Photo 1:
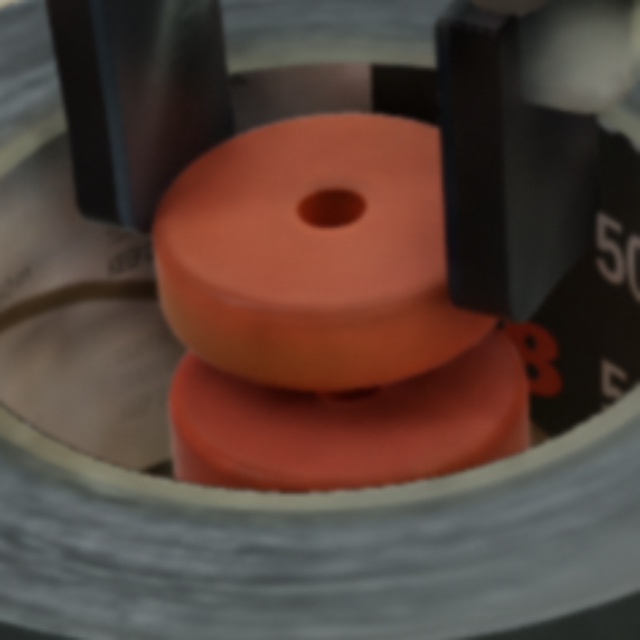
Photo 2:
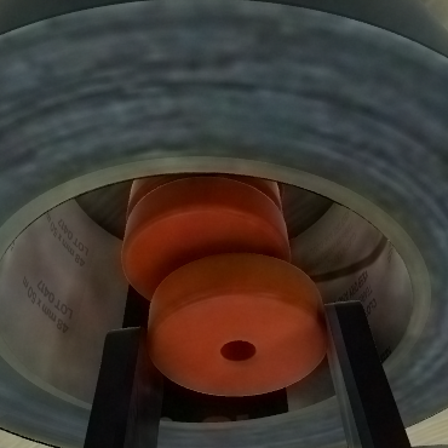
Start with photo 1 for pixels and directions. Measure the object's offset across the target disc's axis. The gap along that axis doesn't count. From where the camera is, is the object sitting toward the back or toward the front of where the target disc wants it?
back
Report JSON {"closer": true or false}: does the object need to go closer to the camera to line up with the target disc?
{"closer": true}
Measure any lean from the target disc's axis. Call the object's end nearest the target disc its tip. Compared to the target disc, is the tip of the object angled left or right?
Right.
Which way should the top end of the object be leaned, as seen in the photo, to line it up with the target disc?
Right
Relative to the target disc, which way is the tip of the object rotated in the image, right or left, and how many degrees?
Right, 2 degrees
